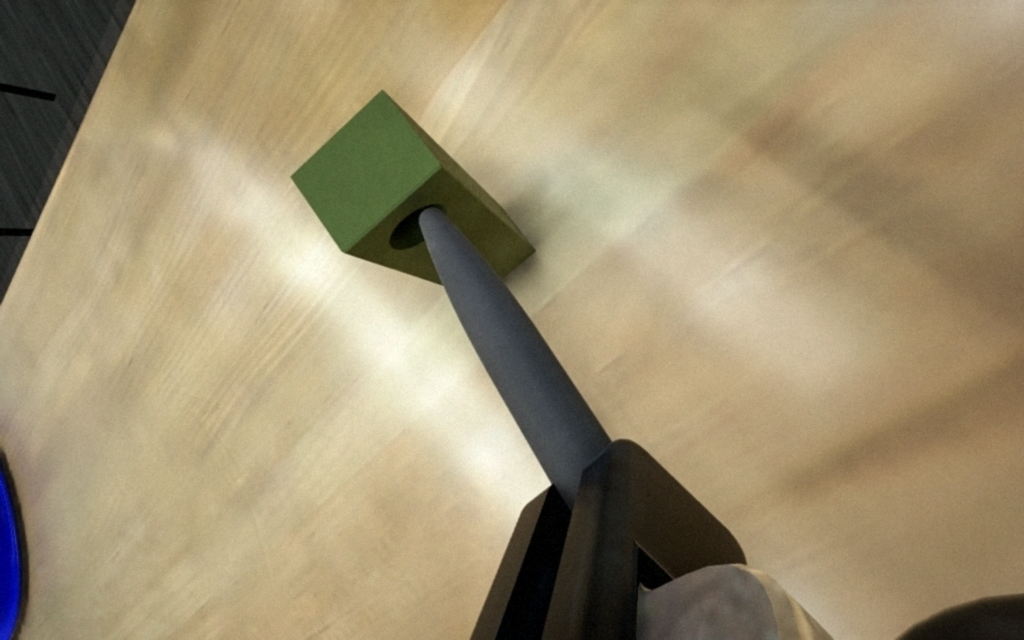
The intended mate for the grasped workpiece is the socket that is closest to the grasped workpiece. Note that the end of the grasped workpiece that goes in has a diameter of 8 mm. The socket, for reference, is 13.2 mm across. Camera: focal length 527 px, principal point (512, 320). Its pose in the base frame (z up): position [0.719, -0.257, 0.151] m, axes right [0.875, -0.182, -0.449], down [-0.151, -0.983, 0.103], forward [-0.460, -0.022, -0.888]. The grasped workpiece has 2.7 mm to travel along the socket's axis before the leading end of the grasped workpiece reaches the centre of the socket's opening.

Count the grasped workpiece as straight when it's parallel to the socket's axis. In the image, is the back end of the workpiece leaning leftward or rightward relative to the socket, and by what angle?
Leftward, 3°
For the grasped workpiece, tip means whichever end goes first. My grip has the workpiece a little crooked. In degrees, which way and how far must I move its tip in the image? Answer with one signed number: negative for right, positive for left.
3°
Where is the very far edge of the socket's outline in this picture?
(427, 238)
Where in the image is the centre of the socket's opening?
(418, 227)
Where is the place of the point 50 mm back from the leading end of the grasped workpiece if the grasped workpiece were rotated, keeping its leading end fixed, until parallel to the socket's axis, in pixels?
(600, 444)
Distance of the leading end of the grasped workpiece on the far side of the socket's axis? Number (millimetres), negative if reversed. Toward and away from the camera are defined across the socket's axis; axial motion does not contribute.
-7.4
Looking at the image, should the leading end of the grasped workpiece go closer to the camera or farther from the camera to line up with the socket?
Farther
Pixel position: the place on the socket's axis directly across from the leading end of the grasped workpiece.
(426, 237)
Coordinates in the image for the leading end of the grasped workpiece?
(428, 214)
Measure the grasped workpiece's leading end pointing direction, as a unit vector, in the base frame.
[-0.53, 0.81, -0.27]
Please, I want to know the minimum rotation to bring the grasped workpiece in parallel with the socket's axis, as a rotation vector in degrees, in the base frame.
[14, 8, -4]
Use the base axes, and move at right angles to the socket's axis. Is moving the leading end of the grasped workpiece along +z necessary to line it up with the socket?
No
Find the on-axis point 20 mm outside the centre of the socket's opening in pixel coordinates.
(477, 307)
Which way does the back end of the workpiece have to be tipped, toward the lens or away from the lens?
Away from the lens
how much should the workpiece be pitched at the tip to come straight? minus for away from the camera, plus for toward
+16°
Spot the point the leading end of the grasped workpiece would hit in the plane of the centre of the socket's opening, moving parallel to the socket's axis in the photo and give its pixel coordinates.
(420, 203)
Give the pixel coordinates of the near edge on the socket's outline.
(408, 214)
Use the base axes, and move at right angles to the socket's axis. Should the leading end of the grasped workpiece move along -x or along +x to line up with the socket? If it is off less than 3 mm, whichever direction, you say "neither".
-x
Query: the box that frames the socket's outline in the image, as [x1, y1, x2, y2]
[389, 203, 446, 250]
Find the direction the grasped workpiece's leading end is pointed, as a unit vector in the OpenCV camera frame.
[-0.49, -0.74, 0.46]
